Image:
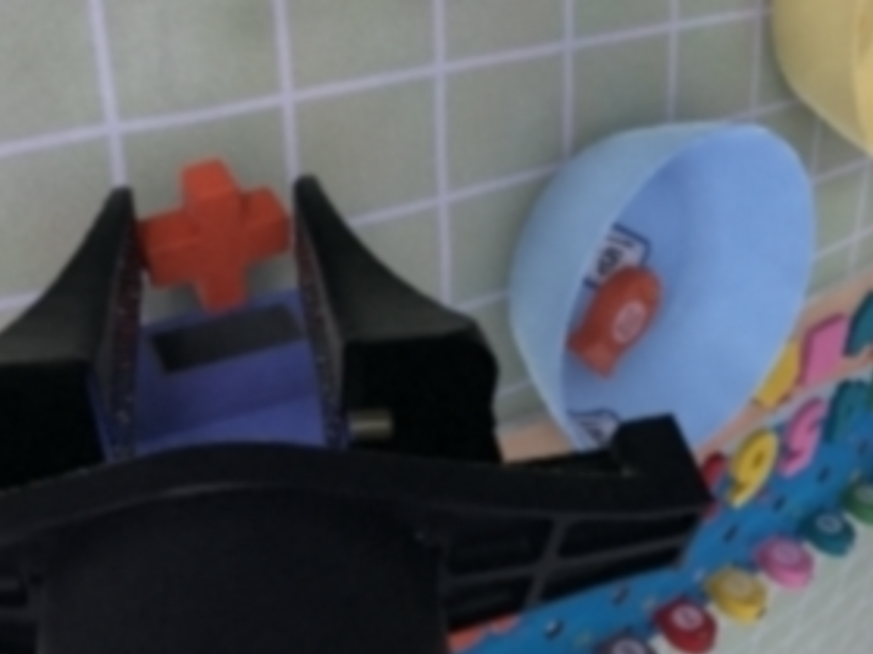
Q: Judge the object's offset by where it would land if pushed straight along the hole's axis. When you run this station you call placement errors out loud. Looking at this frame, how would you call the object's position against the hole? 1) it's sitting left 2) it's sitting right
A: 1
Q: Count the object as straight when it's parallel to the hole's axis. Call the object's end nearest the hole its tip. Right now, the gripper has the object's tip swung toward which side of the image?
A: Right
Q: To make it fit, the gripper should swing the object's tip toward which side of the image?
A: Left
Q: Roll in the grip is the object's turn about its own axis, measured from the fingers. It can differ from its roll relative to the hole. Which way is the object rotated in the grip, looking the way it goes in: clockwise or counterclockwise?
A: counterclockwise
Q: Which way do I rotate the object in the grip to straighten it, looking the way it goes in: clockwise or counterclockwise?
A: clockwise
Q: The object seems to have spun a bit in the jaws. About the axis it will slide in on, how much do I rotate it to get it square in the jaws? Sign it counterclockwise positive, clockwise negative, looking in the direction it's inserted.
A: -17°
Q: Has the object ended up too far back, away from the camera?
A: Yes
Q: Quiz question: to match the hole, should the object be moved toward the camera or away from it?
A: Toward it
